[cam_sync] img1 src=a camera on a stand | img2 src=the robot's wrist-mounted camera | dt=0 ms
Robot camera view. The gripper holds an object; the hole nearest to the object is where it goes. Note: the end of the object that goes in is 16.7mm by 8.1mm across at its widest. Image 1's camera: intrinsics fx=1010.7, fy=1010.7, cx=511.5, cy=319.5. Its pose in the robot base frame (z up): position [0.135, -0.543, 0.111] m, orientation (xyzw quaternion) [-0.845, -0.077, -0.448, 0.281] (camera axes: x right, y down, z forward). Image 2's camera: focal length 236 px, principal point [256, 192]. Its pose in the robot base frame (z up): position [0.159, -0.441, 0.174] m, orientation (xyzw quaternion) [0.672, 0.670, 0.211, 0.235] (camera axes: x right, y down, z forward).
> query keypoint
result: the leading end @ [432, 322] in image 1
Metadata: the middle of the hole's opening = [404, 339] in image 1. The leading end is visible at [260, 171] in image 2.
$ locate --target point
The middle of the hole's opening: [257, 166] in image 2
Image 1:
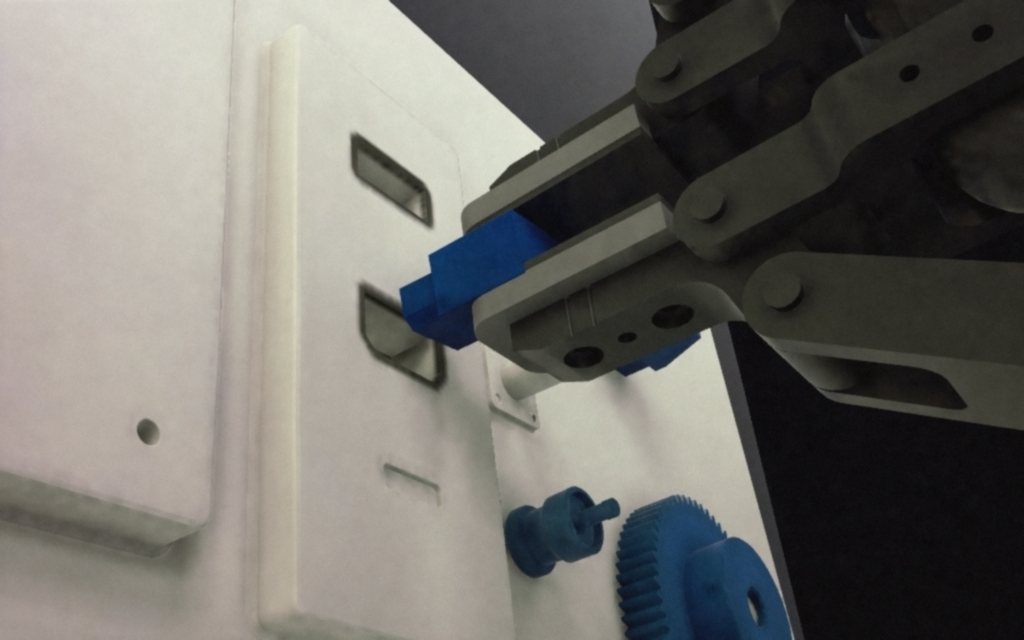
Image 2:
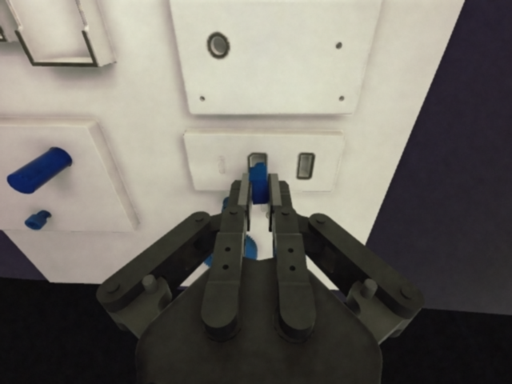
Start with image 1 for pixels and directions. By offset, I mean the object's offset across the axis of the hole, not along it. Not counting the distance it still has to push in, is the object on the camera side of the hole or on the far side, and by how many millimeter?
On the far side, 3.2 mm.

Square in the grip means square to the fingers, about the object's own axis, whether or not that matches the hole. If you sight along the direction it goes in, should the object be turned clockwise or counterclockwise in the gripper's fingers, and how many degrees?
Clockwise, 7.3 degrees

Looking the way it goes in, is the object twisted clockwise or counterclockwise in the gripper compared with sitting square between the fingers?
It's twisted counterclockwise in the gripper.

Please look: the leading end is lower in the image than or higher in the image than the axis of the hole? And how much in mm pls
higher, 0.5 mm

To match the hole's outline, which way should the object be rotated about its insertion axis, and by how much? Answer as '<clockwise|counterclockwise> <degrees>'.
clockwise 6.6

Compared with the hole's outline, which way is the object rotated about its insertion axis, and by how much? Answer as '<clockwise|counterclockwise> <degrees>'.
counterclockwise 6.6
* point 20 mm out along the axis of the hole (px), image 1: [493, 292]
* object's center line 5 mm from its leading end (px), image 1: [454, 310]
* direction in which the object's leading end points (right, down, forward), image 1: [-0.81, 0.40, 0.44]
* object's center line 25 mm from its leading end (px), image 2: [259, 191]
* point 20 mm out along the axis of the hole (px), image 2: [256, 180]
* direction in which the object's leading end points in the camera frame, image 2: [0.04, -0.61, 0.79]
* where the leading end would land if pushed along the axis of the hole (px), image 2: [260, 168]
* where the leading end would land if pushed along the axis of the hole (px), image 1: [411, 333]

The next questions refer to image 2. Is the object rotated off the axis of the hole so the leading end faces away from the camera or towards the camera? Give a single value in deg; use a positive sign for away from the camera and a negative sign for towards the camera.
-0.6

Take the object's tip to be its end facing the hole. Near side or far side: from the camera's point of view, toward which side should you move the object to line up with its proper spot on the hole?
Near side

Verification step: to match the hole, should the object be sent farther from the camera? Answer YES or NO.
NO
